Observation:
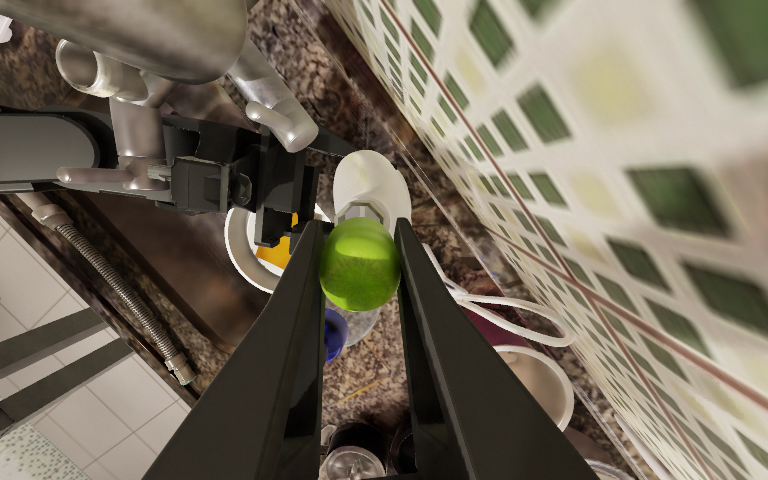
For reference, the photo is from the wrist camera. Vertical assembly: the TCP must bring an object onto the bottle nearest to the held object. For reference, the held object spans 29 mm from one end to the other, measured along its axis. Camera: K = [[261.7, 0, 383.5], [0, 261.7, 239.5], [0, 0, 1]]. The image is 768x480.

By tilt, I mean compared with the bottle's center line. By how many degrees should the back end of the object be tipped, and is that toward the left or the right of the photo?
11°, toward the left.
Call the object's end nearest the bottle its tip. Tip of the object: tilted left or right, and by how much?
Left by 11°
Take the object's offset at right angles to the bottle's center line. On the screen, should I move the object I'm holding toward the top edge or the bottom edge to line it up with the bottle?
top
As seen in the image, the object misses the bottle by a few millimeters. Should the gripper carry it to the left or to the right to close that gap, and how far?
To the left, 1.4 mm
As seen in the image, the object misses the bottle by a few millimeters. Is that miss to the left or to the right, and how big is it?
To the right, 1.4 mm
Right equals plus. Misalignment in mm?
1.4 mm
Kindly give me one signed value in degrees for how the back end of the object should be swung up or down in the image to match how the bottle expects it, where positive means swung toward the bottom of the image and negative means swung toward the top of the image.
-4°
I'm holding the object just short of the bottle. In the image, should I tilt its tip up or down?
Down
